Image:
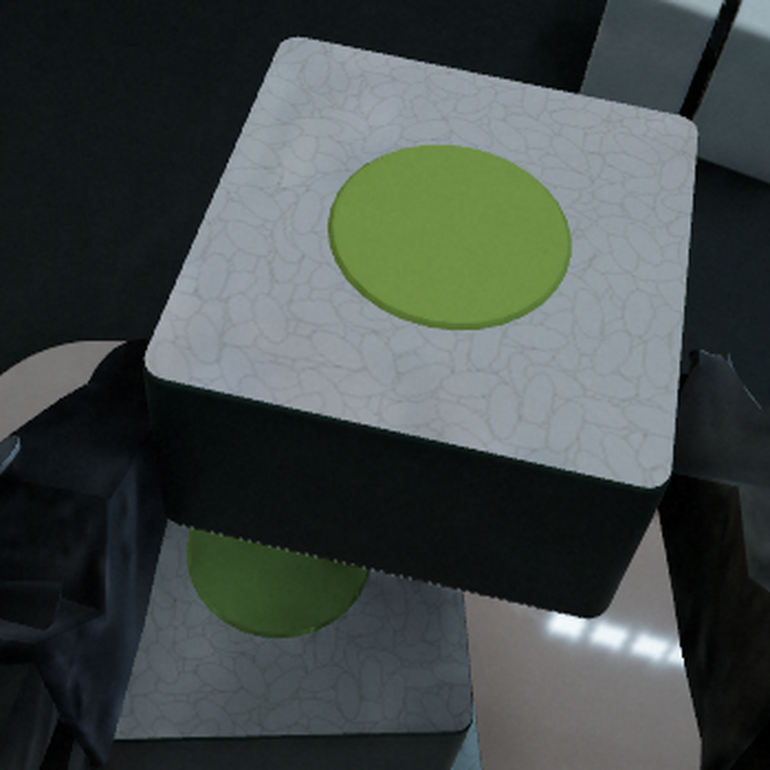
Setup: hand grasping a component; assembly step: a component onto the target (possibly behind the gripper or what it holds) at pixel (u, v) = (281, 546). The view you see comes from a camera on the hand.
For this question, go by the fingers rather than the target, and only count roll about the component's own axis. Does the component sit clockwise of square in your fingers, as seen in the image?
Yes
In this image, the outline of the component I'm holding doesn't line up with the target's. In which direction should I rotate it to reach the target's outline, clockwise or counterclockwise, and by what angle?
Counterclockwise, 15°.
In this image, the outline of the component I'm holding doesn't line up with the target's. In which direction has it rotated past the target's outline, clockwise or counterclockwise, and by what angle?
Clockwise, 15°.
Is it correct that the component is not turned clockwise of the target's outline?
No
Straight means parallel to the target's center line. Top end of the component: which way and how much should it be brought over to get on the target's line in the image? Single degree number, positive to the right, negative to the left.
2°
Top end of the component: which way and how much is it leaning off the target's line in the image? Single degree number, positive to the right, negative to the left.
-2°
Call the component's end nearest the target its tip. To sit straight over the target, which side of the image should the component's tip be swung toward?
Left
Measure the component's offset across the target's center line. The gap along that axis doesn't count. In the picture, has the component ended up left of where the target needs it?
No
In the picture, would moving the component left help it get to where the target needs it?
Yes
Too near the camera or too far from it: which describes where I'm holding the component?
Too far from it.
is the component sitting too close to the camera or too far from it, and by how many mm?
too far from the camera, 6 mm
